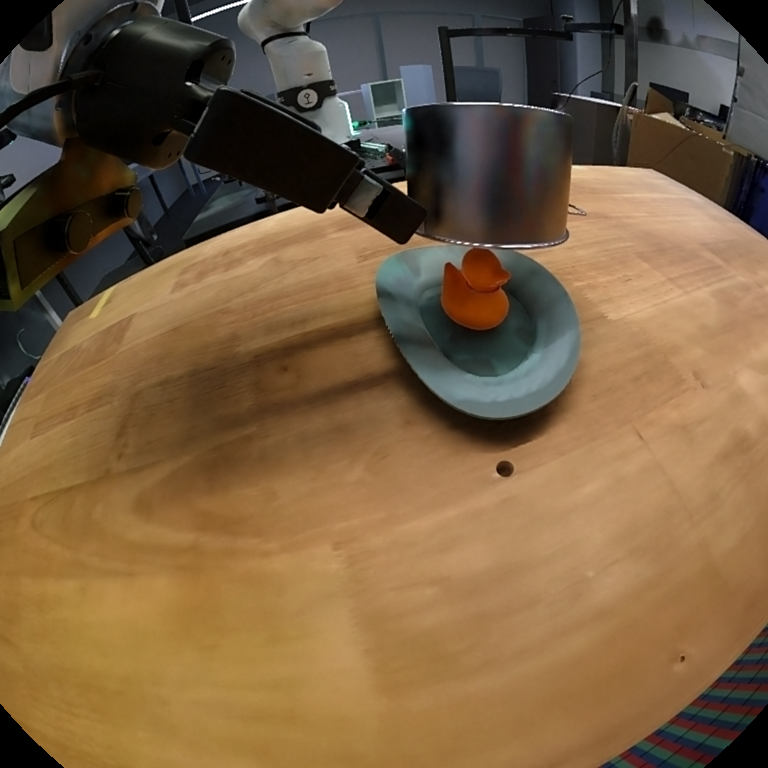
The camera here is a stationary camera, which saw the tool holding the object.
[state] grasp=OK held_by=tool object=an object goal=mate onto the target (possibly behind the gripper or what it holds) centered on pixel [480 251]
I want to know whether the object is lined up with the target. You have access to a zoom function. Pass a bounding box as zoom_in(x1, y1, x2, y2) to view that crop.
zoom_in(380, 100, 630, 350)
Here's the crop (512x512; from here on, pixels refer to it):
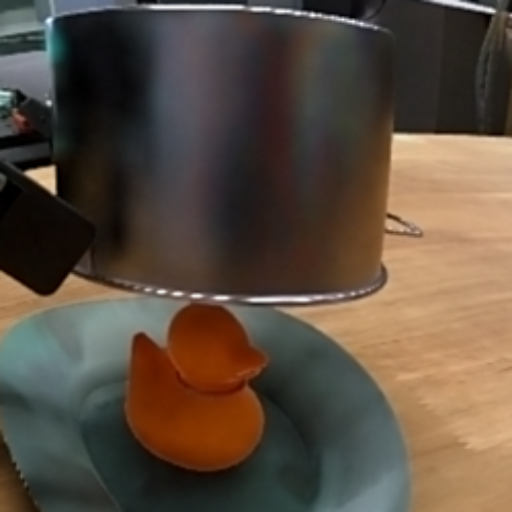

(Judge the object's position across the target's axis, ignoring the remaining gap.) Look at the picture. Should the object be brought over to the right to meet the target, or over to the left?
left

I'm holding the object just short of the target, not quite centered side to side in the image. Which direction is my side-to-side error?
Rightward.

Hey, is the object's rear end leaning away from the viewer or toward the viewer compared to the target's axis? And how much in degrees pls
8 deg away

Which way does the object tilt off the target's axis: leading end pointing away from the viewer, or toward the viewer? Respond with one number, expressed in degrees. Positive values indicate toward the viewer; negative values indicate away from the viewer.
8

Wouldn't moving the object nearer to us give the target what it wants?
Yes

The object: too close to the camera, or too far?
Too far

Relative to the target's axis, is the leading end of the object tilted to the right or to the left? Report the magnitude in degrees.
1 deg left

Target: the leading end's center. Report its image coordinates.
(220, 252)

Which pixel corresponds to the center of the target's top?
(205, 309)

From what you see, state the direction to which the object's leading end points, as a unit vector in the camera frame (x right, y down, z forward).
[0.09, 0.74, 0.66]

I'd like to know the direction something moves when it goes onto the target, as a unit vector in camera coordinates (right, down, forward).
[0.15, 0.64, 0.75]

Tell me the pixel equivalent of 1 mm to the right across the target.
3.5

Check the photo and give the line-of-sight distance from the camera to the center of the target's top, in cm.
20.7 cm

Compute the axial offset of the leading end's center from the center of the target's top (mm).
13

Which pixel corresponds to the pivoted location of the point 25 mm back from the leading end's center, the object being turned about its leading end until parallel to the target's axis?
(219, 171)

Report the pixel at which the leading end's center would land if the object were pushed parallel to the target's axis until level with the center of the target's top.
(219, 292)
